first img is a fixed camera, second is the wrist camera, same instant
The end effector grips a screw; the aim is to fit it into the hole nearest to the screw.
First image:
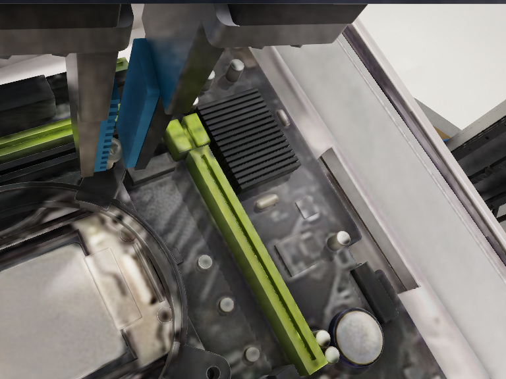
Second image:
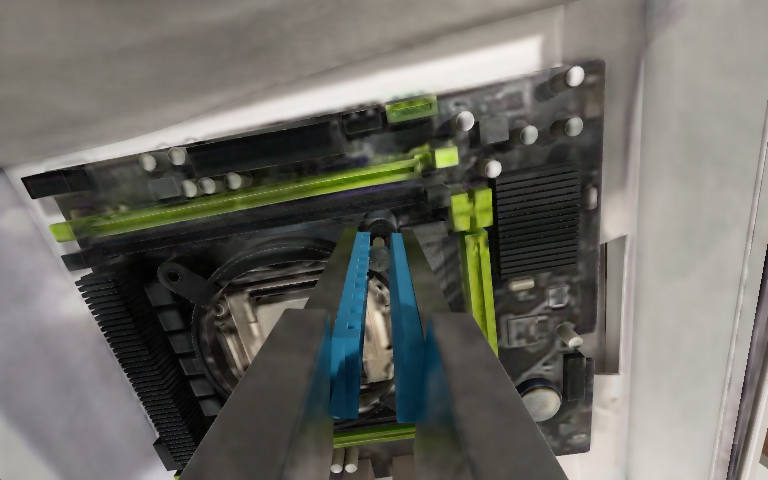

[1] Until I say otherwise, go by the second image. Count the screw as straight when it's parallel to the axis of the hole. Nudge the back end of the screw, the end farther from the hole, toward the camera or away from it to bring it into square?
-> Toward the camera

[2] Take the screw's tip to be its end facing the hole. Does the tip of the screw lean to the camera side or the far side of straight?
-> It leans to the camera side, by 4°.

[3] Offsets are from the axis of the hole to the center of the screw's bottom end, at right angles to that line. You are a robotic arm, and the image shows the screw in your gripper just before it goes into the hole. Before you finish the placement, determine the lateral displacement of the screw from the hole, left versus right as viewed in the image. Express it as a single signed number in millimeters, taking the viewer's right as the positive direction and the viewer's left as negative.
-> -1.0 mm

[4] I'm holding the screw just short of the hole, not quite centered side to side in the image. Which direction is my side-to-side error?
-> Leftward.
